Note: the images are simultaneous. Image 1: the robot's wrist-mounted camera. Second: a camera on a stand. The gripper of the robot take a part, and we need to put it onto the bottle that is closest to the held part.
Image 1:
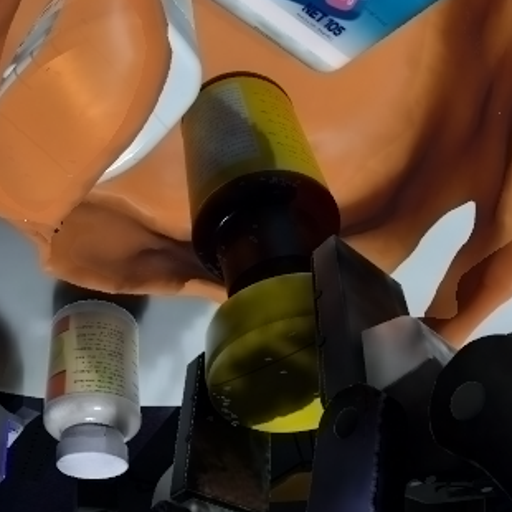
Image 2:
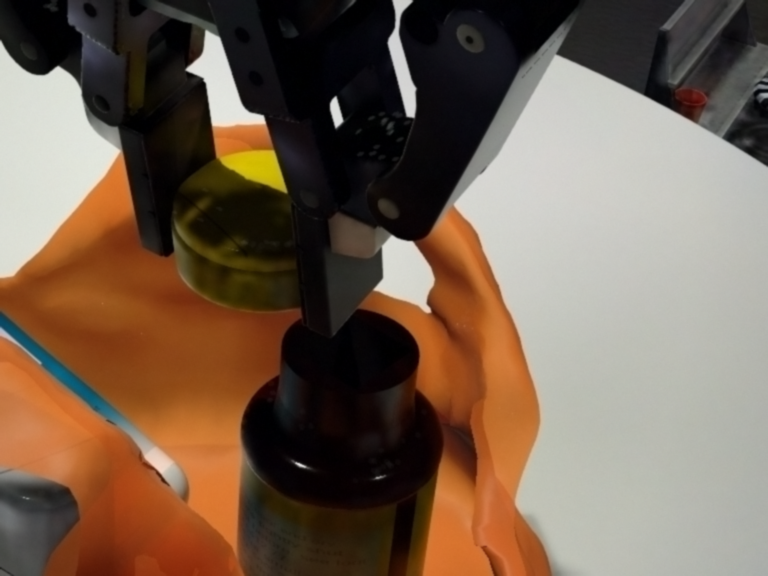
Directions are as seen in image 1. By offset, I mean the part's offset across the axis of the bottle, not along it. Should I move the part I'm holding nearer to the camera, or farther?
I should move it farther.
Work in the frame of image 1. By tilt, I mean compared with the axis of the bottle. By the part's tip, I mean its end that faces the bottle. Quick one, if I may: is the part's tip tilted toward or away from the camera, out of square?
Away
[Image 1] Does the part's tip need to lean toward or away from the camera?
It needs to lean toward the camera.
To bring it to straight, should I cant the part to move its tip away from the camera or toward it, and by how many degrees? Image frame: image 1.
Tip toward the camera, 3°
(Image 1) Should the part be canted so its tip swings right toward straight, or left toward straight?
Left
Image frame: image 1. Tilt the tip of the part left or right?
Left
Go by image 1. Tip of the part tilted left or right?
Right
